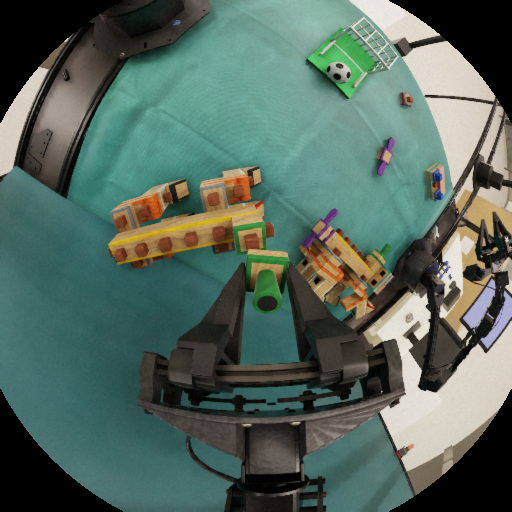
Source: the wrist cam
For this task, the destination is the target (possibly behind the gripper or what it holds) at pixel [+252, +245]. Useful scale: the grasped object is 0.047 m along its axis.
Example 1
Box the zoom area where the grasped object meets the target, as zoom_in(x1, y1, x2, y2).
zoom_in(210, 200, 320, 310)
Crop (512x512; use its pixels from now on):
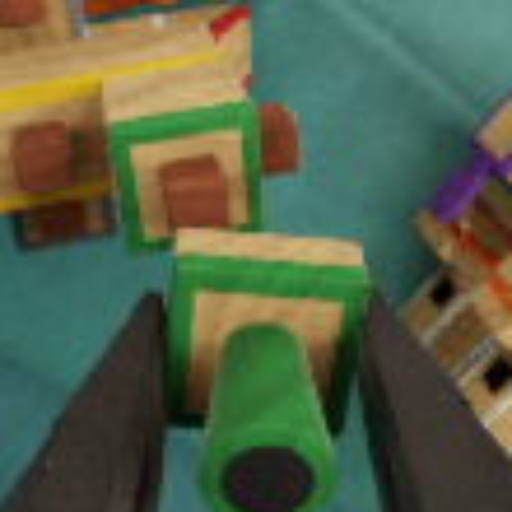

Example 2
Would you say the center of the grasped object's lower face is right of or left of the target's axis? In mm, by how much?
Right, 4 mm

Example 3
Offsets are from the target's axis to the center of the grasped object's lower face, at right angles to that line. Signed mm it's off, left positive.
-4 mm

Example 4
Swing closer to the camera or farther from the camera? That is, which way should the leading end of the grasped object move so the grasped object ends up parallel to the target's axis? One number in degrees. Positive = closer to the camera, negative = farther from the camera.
10

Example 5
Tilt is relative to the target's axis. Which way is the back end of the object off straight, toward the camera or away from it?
Toward the camera, by 10°.

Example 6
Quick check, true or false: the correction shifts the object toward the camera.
True

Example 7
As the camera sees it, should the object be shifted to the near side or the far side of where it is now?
the near side

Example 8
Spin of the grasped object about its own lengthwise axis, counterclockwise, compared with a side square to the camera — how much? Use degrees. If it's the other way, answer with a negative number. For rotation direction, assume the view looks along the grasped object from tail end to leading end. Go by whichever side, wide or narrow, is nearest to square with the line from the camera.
-9

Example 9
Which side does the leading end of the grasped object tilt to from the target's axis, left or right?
Right

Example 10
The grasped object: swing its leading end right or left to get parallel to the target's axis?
Left

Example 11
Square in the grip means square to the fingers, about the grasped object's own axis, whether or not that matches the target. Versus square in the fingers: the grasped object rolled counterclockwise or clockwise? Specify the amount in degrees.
Clockwise, 9°

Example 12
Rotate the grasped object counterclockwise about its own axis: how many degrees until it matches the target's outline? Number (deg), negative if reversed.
11
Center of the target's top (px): (199, 210)
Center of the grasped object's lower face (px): (259, 312)
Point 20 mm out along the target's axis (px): (218, 262)
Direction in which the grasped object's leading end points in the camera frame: [0.02, -0.44, 0.90]
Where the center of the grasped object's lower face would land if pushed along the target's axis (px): (223, 221)
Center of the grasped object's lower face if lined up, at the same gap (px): (232, 301)
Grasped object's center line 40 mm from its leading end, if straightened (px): (320, 469)
